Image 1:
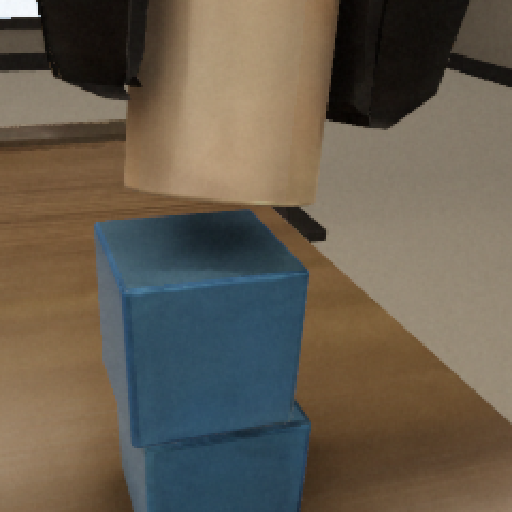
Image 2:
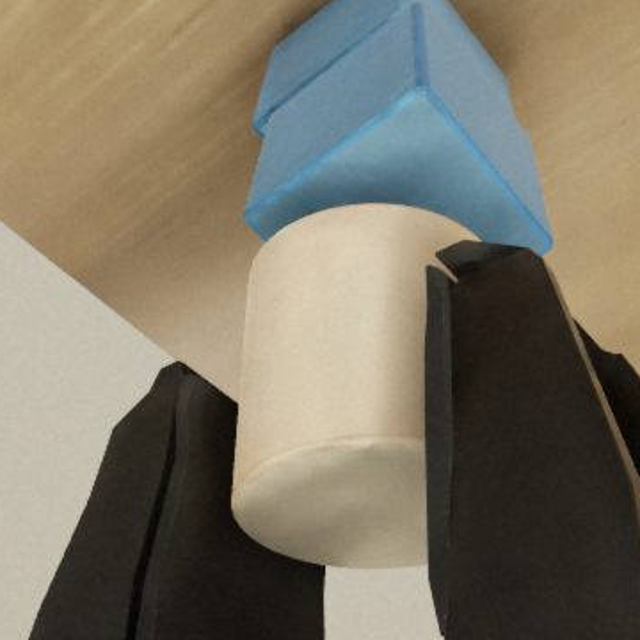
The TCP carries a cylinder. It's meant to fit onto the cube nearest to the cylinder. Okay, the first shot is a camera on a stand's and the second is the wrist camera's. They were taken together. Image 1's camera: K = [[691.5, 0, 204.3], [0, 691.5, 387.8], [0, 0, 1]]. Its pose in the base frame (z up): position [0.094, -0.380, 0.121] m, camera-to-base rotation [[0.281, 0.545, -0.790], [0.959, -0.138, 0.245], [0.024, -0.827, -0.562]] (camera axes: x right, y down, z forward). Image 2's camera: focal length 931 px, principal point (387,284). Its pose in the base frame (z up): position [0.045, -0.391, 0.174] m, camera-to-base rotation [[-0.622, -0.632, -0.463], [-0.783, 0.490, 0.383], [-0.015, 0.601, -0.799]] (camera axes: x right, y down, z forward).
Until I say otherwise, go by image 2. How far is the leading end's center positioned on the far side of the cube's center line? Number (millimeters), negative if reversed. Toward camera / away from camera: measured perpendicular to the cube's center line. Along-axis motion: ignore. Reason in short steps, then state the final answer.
Image 2: leading end at (373,285), cube at (399,233)
Image 1: leading end at (219,195), cube at (194,244)
Let g be the gap along the axis, d the offset away from image 2's camera, and s the offset to the right in image 2
s ≈ -3.0 mm
In image 2 it looks 6.2 mm out along the axis: 0.56 g + 0.83 d + 0.02 s = 6.2
In image 1 it looks 7.5 mm out along the axis: 0.92 g + 0.35 d + 0.15 s = 7.5
Solving: g = 7.8 mm, d = 2.3 mm
Final answer: 2.3
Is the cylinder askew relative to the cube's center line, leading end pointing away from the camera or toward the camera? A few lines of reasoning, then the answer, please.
If it were straight, the cylinder would be seen about 37° from end-on
It's seen about 51° from end-on
Its rear end leans 51 - 37 = 14° away from the camera, so its leading end points toward the camera
Final answer: toward
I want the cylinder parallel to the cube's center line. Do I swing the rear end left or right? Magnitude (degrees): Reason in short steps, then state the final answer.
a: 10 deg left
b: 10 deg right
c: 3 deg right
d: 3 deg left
Leading end at (373,285)
20 mm back along its center line: (376,434)
If it were straight, that would be at (368,404)
The difference has a component of 8.9 px right
At about 9.69 px/mm, that's 8.9 / 9.69 = 0.9 mm
Its rear end leans asin(0.9 / 20) = 3° that way, so its leading end points left
Final answer: d
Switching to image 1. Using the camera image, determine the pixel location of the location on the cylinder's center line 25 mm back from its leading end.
(234,13)
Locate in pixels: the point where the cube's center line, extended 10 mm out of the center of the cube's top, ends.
(195,181)
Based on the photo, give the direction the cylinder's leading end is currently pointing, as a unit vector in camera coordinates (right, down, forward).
[-0.08, 0.94, 0.34]
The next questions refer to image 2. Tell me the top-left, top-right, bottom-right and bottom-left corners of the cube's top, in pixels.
(235,218), (424,82), (561,248), (379,355)
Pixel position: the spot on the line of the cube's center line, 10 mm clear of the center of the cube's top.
(399,281)
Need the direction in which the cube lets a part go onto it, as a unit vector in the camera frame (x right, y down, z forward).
[0.02, -0.60, 0.80]
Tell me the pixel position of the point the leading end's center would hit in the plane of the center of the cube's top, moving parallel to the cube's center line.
(375,248)
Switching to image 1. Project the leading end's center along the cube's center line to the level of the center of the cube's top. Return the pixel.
(217,242)
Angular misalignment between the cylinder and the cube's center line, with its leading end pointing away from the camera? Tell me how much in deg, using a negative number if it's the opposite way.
-14
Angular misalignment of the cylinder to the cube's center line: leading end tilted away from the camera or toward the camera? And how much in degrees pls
toward, 14 deg
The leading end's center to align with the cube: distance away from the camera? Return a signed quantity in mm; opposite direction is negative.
-1.1
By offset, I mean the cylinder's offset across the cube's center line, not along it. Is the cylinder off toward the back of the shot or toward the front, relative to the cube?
Toward the back
